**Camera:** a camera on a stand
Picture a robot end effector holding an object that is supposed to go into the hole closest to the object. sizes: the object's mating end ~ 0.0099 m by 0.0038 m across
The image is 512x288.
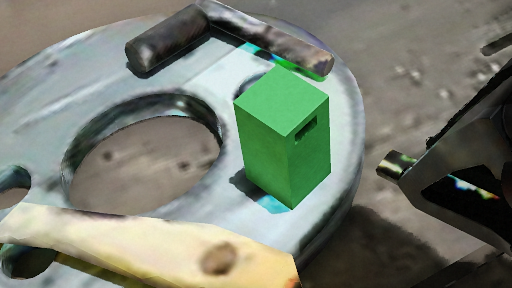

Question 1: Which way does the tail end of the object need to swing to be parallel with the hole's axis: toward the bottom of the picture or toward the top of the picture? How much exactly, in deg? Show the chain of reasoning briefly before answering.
Leading end at [384, 161]
10 mm back along its center line: [409, 173]
If it were straight, that would be at [408, 177]
The difference has a component of 3.4 px toward the top of the picture
At about 3.06 px/mm, that's 3.4 / 3.06 = 1.1 mm
Its tail end leans asin(1.1 / 10) = 6° that way, so its leading end points toward the bottom of the picture
Final answer: Down, 6°

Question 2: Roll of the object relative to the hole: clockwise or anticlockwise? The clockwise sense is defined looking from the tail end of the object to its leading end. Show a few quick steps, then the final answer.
Across its leading end, its midline runs from [375, 172] to [392, 151]
Matched to the hole, that would run from [375, 170] to [392, 152]
So it's rolled about 8° anticlockwise
Final answer: Anticlockwise

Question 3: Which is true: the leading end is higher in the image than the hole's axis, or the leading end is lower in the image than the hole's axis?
Higher

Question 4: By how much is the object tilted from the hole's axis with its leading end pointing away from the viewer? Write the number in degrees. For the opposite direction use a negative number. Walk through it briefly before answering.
If it were straight, the object would be seen about 71° from end-on
It's seen about 63° from end-on
Its tail end leans 71 - 63 = 8° toward the viewer, so its leading end points away from the viewer
Final answer: 8

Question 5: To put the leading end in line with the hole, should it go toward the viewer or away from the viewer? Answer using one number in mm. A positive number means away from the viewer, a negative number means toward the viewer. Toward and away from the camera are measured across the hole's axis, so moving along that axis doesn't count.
-0.3
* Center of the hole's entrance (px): [305, 129]
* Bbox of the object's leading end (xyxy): [374, 148, 393, 175]
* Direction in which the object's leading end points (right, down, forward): [-0.72, -0.37, 0.58]
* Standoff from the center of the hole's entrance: 30.6 mm
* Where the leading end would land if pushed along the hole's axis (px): [314, 117]
